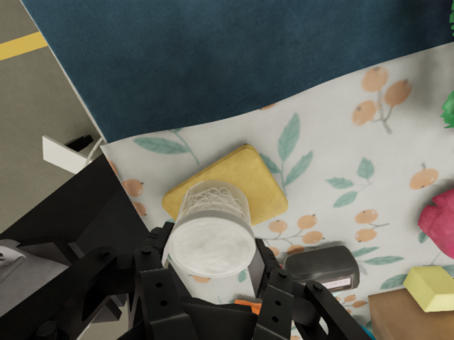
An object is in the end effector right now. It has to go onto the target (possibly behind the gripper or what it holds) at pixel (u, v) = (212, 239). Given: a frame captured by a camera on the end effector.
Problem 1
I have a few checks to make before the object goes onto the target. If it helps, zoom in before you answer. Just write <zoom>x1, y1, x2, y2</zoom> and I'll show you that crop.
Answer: <zoom>150, 180, 280, 310</zoom>
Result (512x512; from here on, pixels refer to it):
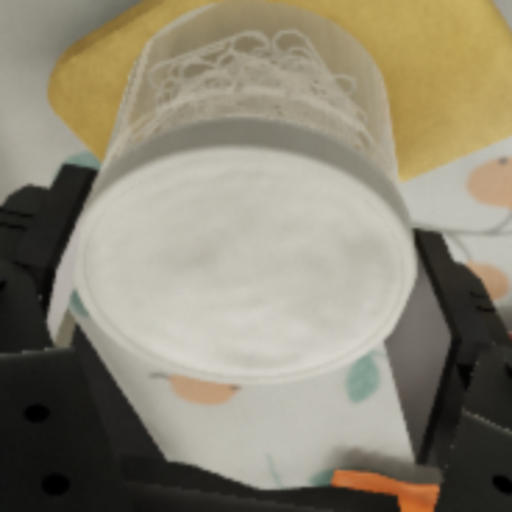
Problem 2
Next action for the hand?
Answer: It's lined up and straight, so guide it straight on.
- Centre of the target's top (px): [247, 234]
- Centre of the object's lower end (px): [247, 244]
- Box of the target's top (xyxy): [94, 116, 399, 332]
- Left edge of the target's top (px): [92, 224]
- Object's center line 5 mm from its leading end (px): [245, 266]
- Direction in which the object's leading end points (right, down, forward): [0.01, -0.49, 0.87]
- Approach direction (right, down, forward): [0.00, -0.49, 0.87]
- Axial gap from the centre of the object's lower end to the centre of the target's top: 2.6 mm
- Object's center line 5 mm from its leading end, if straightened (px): [245, 266]
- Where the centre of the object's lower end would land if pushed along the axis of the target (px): [248, 233]
